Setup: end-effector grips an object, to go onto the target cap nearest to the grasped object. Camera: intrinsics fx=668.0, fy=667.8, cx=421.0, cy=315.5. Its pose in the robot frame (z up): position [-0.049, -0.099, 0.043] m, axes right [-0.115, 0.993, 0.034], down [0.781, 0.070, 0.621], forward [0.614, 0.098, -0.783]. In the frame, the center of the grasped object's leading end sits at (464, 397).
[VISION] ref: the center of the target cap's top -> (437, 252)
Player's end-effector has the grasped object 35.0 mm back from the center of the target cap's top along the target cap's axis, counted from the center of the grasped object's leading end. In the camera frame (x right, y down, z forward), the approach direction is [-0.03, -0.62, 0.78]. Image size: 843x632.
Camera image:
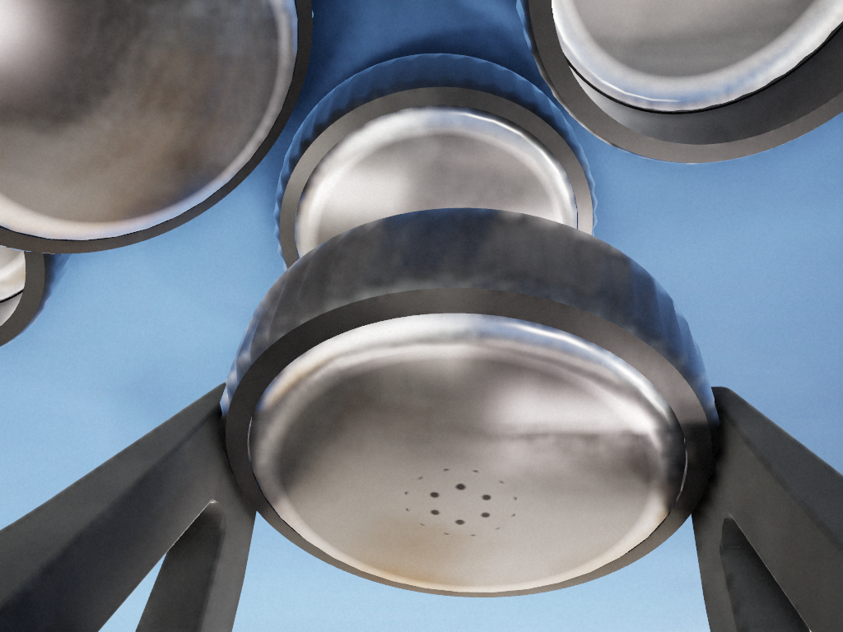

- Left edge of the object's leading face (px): (252, 401)
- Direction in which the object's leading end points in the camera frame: [0.08, -0.63, 0.77]
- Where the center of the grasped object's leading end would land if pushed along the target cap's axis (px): (447, 250)
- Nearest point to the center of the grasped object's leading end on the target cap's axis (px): (452, 400)
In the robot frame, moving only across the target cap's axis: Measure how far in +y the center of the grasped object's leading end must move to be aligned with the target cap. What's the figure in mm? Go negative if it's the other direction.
-1.5
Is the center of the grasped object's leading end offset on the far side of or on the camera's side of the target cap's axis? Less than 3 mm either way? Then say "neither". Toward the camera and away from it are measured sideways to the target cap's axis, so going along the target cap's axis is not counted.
neither
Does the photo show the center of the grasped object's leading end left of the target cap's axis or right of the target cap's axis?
Right
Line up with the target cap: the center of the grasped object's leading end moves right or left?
Left
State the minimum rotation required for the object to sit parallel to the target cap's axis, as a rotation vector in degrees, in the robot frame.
[-6, -2, 0]
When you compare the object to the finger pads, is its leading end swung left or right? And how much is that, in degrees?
1 deg left
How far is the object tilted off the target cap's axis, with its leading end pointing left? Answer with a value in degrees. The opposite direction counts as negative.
-6
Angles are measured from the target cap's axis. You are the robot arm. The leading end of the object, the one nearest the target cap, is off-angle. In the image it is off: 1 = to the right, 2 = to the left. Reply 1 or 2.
1
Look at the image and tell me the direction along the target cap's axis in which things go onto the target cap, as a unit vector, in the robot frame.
[0.00, 0.00, -1.00]
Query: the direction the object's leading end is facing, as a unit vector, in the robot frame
[-0.03, 0.11, -0.99]
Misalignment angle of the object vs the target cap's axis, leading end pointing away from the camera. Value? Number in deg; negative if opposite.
0
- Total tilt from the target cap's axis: 6 deg
